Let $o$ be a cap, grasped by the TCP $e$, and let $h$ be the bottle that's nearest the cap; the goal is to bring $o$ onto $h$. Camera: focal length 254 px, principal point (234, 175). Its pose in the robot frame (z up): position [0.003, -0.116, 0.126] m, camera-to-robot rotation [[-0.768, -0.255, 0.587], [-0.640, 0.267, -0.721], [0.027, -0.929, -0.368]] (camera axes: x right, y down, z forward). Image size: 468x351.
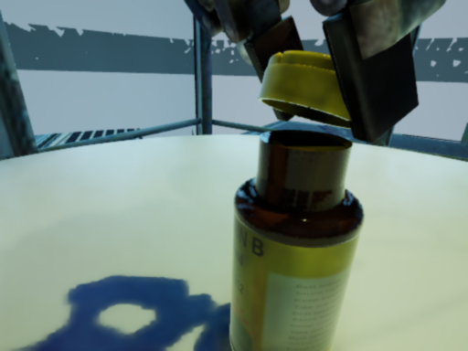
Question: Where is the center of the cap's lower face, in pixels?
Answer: (307, 114)
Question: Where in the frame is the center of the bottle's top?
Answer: (304, 138)
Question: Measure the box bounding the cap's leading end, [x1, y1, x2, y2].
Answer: [257, 97, 362, 129]
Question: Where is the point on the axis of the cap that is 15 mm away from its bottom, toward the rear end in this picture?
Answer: (322, 73)
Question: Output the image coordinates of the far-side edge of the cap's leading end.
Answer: (305, 118)
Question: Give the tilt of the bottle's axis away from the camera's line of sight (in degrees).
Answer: 78 deg
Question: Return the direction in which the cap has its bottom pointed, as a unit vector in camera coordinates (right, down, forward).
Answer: [-0.29, 0.94, 0.19]
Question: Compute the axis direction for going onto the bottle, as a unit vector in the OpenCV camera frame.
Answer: [-0.03, 0.93, 0.37]
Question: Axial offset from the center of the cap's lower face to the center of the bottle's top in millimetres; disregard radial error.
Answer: 7.7 mm
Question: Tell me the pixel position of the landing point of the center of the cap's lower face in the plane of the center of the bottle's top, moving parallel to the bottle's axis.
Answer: (305, 134)
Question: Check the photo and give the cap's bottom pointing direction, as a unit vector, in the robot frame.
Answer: [0.10, 0.29, -0.95]
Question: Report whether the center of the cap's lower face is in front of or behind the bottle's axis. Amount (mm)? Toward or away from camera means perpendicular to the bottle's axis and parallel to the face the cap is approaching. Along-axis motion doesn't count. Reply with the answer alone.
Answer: Behind, 7.6 mm
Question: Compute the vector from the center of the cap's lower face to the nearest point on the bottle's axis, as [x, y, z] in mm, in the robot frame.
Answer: [-2.9, 7.0, 0.0]
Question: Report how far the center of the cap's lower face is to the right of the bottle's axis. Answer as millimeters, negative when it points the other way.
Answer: 0.2
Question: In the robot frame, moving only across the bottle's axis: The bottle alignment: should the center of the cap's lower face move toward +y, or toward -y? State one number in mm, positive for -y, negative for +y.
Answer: -7.0
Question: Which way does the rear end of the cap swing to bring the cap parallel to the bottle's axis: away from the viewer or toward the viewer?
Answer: Toward
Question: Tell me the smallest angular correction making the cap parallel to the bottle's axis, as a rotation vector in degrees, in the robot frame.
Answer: [-17, 6, 0]
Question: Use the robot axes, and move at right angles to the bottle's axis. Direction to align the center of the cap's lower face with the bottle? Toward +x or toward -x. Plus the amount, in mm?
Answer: -x, 2.9 mm
